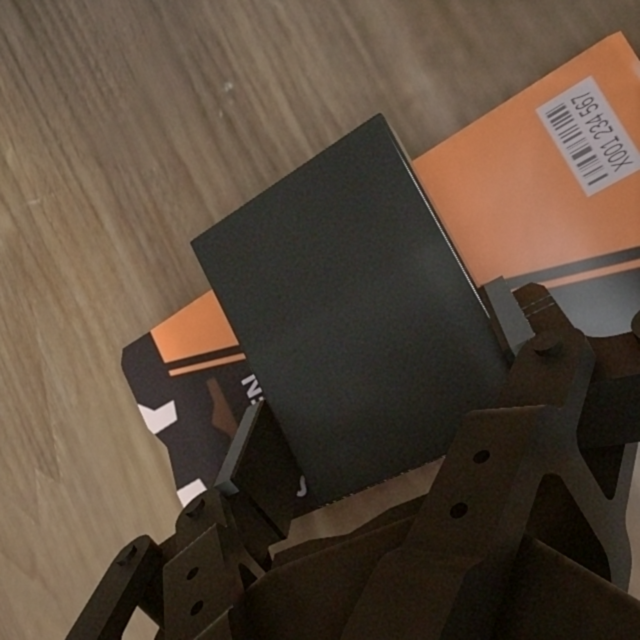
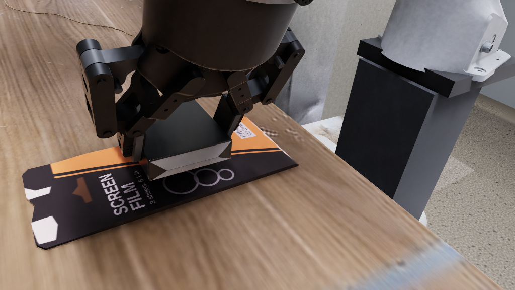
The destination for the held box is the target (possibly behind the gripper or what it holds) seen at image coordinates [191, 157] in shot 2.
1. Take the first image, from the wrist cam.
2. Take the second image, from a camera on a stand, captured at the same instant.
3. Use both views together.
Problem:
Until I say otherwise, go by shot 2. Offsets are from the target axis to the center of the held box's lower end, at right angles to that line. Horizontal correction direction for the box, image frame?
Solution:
right

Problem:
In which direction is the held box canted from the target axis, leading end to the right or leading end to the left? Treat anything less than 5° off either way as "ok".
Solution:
ok

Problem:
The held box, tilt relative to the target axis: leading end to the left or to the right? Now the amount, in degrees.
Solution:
1° left
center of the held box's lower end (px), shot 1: [365, 315]
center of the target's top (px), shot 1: [431, 307]
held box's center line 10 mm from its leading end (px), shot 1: [356, 316]
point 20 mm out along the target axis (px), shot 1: [420, 309]
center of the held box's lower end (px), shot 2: [171, 139]
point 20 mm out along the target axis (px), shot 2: [191, 138]
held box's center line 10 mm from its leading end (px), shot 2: [171, 130]
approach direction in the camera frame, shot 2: [-0.10, 0.82, 0.56]
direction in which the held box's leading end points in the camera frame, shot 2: [-0.11, 0.82, 0.57]
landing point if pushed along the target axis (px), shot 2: [172, 157]
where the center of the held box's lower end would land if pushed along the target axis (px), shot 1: [380, 312]
